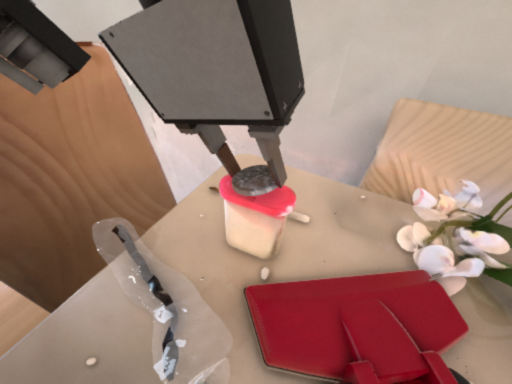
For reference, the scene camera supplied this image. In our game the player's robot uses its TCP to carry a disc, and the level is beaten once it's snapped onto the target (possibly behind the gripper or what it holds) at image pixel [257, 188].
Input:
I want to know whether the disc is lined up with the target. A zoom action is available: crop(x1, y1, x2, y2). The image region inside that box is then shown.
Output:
crop(190, 120, 340, 270)
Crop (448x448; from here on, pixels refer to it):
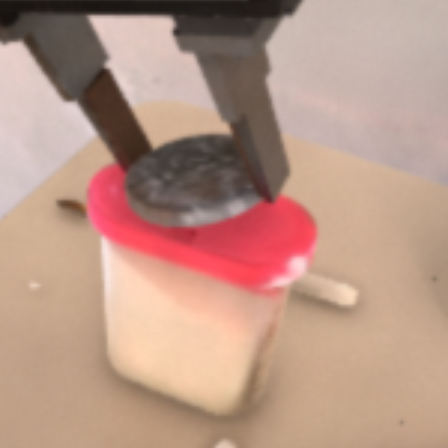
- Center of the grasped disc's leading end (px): (203, 184)
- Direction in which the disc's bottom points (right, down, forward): [0.15, 0.84, 0.52]
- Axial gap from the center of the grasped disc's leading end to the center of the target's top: 10.9 mm
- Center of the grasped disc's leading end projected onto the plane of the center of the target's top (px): (201, 204)
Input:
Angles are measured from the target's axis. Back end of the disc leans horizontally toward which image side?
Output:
Left
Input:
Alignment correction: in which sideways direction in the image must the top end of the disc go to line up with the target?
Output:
Right
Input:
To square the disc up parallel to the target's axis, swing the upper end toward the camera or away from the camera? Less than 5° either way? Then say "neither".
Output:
Toward
